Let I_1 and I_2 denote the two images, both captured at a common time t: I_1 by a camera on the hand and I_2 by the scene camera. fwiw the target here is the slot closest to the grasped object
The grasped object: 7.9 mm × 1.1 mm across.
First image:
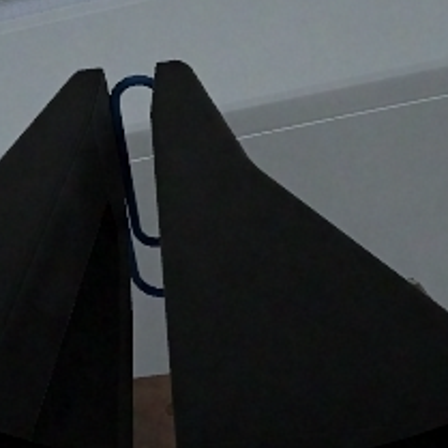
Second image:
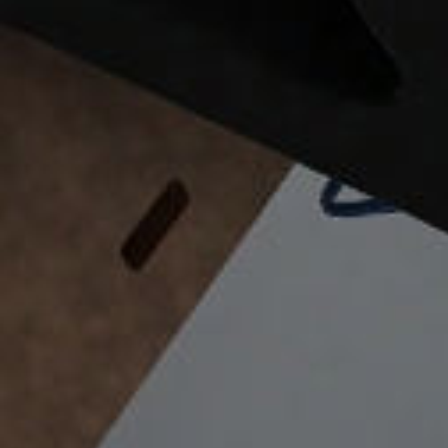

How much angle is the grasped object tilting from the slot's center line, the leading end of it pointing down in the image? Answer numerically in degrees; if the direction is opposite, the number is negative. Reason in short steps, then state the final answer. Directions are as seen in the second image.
Leading end at [329, 184]
10 mm back along its center line: [439, 168]
If it were straight, that would be at [445, 158]
The difference has a component of 9.1 px down in the image
At about 15.37 px/mm, that's 9.1 / 15.37 = 0.6 mm
Its rear end leans asin(0.6 / 10) = 3° that way, so its leading end points up in the image
=> -3
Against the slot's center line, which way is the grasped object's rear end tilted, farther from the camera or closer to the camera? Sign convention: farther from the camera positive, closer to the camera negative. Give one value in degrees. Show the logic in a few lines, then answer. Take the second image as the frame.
If it were straight, the grasped object would be seen about 50° from end-on
It's seen about 46° from end-on
Its rear end leans 50 - 46 = 4° closer to the camera, so its leading end points farther from the camera
=> -4
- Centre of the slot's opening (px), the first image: [201, 405]
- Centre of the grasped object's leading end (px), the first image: [166, 296]
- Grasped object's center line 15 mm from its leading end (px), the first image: [148, 184]
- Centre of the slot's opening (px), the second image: [155, 224]
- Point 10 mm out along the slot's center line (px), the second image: [254, 201]
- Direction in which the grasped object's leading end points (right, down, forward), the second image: [-0.66, 0.06, 0.74]
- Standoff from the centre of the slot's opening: 16.6 mm
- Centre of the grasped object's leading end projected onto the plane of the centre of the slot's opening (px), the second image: [161, 223]
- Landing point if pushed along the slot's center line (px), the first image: [197, 404]
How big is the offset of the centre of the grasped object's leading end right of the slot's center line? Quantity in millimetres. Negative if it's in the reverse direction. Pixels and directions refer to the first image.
-0.4
